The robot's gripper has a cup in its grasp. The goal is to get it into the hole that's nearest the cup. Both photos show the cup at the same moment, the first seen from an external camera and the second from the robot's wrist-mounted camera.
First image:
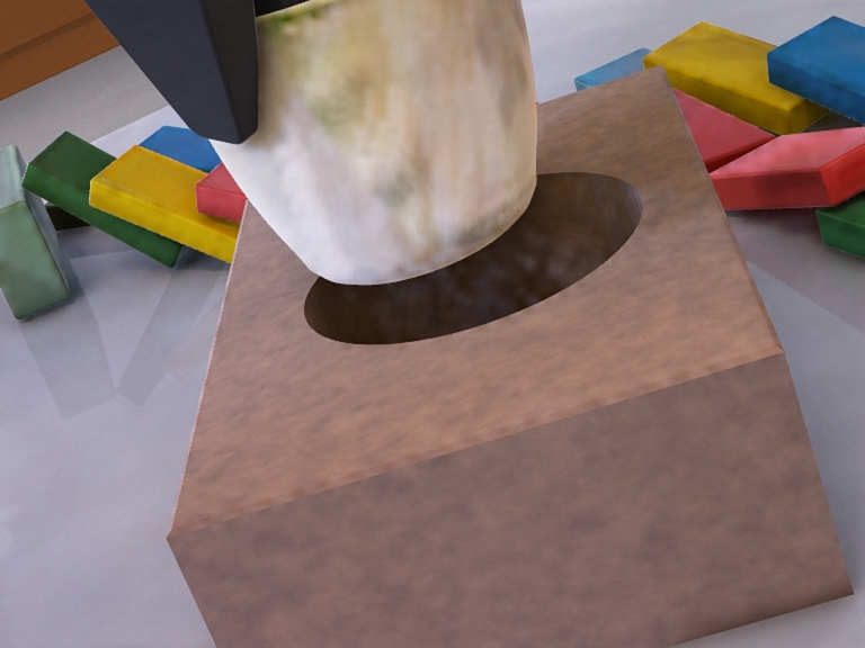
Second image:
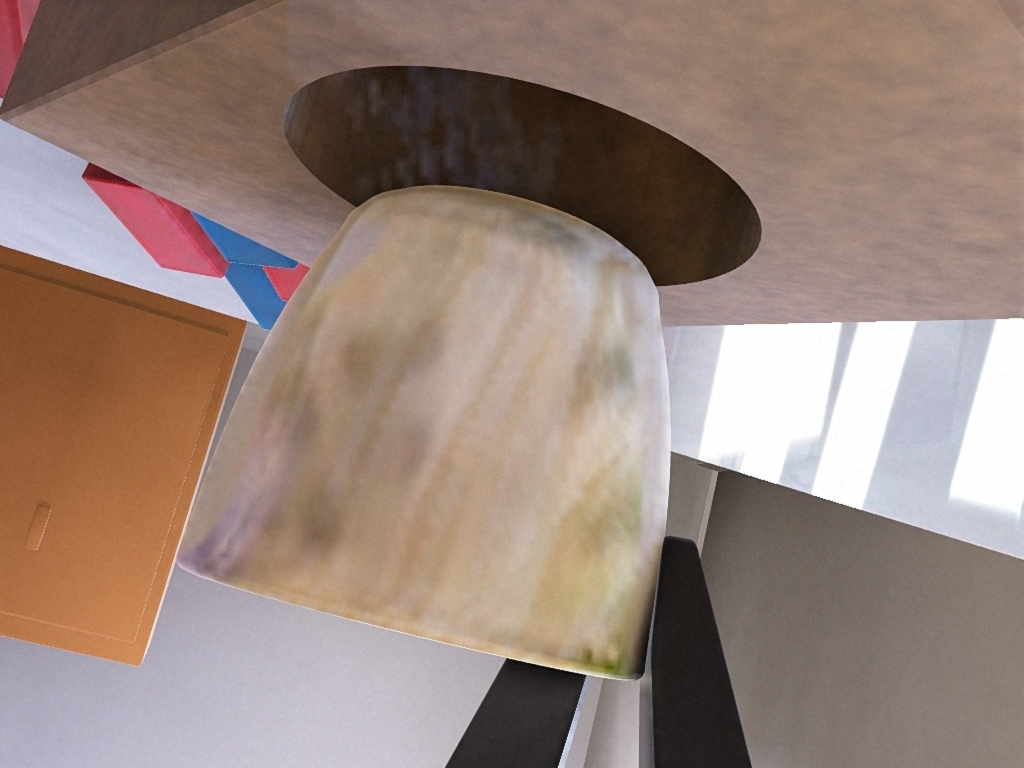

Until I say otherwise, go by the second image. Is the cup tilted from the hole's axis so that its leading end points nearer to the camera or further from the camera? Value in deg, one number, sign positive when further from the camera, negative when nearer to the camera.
-1
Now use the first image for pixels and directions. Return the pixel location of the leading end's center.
x=427, y=237
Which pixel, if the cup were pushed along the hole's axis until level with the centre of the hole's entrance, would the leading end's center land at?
x=430, y=247
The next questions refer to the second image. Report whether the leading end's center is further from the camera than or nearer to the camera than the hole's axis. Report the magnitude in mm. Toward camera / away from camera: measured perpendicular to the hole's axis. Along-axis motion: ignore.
10 mm further
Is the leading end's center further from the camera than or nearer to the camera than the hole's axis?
Further
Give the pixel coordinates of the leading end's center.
x=509, y=238
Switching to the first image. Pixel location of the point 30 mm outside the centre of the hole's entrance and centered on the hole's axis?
x=411, y=86
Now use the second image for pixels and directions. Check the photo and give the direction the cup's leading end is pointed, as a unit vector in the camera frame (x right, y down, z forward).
[0.24, -0.95, 0.19]
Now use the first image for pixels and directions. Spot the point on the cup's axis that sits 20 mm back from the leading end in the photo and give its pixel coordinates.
x=386, y=130
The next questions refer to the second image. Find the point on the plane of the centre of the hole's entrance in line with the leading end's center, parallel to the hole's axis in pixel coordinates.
x=512, y=225
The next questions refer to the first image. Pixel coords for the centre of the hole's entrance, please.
x=470, y=253
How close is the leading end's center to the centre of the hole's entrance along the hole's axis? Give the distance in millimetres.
2 mm
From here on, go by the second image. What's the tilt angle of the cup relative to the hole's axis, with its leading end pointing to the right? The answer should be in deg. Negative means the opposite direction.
0
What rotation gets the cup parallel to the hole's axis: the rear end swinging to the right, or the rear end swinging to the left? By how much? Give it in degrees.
0 deg
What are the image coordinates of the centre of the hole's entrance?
x=519, y=196
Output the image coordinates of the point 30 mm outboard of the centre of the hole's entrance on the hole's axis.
x=456, y=433
